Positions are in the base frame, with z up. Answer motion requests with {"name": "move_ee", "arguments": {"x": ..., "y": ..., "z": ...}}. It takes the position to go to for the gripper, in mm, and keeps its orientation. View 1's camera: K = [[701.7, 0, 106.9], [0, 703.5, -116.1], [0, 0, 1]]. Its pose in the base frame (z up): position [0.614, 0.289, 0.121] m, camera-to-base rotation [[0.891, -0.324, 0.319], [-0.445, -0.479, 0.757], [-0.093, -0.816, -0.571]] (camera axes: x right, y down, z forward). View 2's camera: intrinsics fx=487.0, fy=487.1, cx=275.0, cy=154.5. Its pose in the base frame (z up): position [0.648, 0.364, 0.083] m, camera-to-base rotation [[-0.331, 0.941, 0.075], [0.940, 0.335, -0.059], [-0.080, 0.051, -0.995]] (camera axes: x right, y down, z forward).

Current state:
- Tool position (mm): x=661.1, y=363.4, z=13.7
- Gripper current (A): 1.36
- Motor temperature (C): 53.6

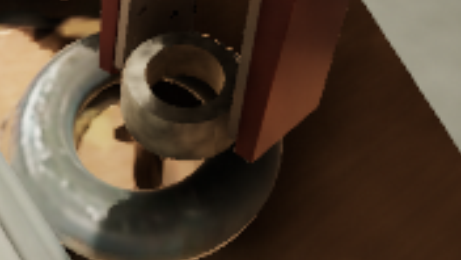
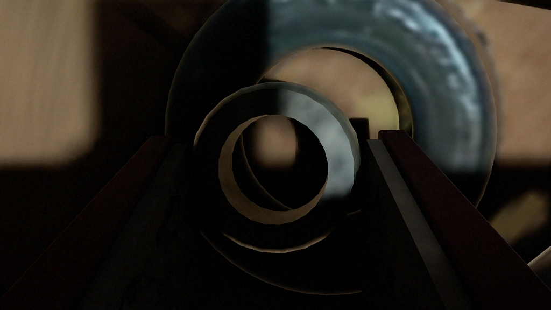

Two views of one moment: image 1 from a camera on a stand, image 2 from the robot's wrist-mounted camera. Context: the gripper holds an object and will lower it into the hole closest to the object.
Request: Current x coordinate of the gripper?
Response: 661.1 mm
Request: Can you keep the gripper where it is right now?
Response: {"name": "move_ee", "arguments": {"x": 661.1, "y": 363.4, "z": 13.7}}
